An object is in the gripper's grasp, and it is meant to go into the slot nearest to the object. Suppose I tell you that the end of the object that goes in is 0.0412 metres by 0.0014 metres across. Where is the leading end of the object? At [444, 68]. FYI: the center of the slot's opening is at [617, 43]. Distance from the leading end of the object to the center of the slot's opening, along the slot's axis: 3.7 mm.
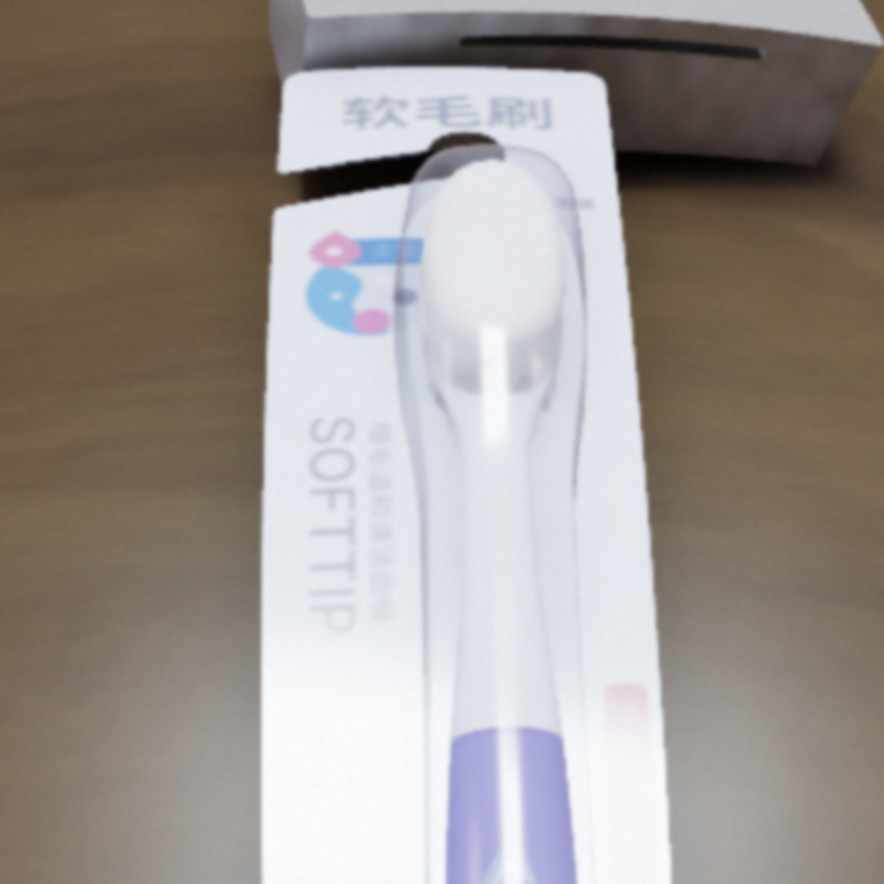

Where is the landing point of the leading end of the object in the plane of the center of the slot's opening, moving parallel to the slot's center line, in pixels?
[439, 54]
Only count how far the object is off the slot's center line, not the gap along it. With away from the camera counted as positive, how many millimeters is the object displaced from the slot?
-6.6 mm
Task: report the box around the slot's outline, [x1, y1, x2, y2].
[458, 34, 766, 59]
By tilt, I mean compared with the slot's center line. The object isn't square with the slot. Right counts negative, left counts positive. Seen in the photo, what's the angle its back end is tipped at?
9°
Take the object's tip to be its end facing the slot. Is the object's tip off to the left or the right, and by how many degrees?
The right, 9°
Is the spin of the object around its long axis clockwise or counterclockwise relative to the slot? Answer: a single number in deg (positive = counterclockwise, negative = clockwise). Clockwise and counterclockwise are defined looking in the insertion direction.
5
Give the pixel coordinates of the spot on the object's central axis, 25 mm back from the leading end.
[447, 181]
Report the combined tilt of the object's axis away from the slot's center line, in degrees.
9 degrees
